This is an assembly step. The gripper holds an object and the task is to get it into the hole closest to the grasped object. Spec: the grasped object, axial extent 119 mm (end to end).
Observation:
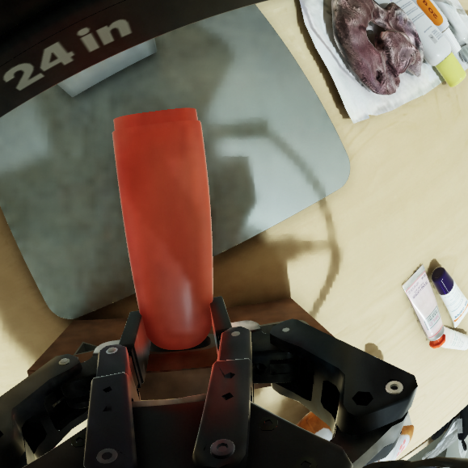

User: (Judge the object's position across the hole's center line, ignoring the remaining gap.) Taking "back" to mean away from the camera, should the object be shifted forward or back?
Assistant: back
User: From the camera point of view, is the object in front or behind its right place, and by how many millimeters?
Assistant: In front, 9 mm
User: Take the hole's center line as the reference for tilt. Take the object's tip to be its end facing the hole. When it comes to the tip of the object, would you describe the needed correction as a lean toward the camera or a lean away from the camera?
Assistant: Toward
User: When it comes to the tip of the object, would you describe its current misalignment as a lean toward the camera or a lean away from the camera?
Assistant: Away
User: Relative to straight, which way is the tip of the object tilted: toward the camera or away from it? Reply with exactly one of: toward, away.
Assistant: away
